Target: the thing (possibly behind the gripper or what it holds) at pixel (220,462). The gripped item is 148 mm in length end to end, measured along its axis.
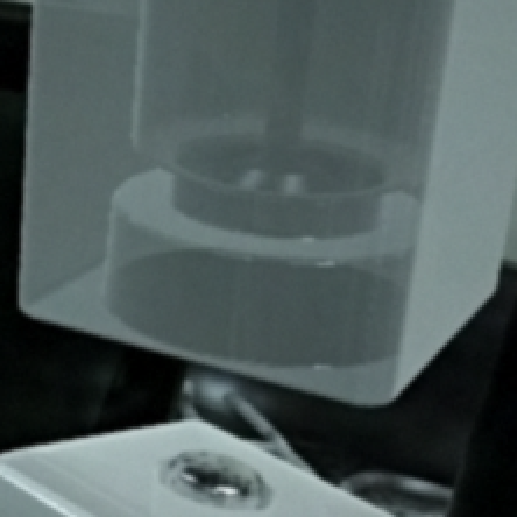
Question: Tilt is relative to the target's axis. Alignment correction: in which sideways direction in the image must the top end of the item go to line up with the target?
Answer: Right

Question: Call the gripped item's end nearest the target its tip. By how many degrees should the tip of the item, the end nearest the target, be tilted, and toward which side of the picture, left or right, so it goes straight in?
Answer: 7° to the left

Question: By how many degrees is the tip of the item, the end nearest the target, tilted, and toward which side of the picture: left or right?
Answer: 7° to the right

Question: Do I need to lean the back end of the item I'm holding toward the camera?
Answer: No.

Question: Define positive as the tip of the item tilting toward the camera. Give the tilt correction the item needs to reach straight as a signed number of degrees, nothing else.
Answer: 7

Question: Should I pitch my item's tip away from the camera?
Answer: No.
